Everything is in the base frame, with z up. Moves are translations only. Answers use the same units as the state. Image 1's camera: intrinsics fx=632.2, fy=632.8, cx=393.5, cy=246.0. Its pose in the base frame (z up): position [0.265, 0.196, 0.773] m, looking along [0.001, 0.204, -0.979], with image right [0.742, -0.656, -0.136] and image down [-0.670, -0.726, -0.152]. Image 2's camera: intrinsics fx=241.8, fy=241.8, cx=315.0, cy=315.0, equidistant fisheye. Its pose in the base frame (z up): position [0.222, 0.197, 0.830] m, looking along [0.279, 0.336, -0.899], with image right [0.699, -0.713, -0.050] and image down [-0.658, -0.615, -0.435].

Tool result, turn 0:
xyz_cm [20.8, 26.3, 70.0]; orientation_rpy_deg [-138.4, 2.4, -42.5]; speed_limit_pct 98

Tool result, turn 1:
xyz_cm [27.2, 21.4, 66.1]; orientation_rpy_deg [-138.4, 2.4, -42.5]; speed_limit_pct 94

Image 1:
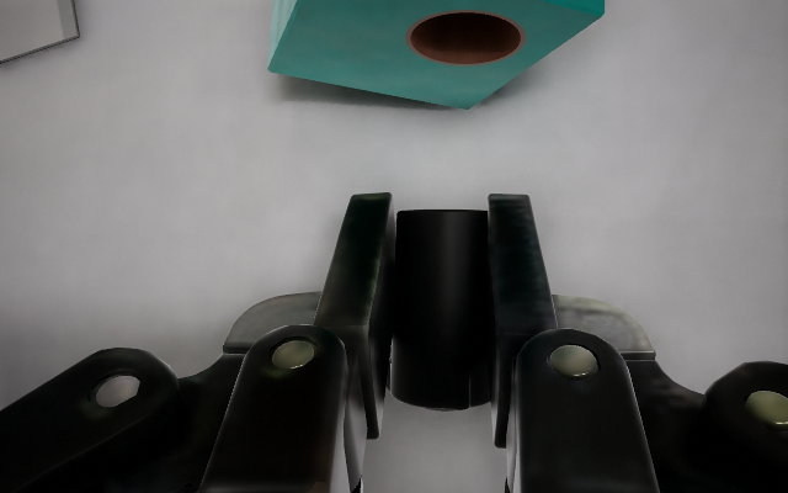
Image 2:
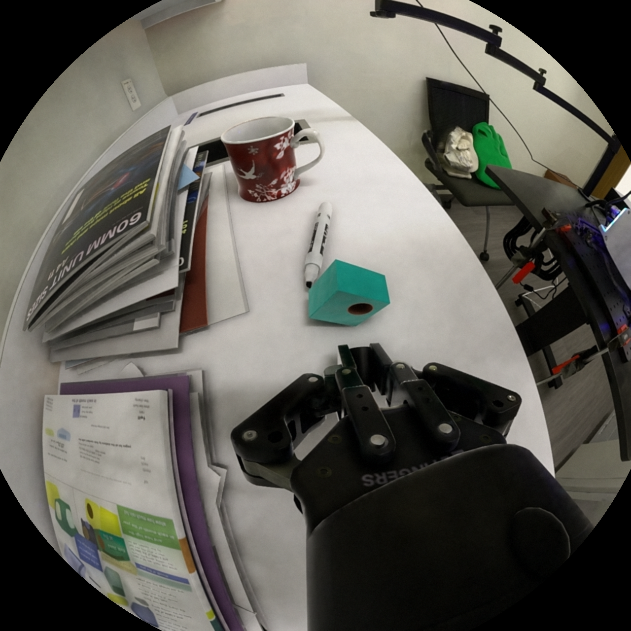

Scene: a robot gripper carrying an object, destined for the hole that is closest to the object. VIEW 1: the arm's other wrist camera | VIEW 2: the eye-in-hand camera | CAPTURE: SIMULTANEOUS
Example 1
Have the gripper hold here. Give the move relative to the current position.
[0.0, 0.0, 0.0]
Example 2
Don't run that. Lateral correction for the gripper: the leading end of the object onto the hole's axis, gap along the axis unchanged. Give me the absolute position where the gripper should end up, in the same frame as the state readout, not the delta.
[27.4, 21.2, 66.6]
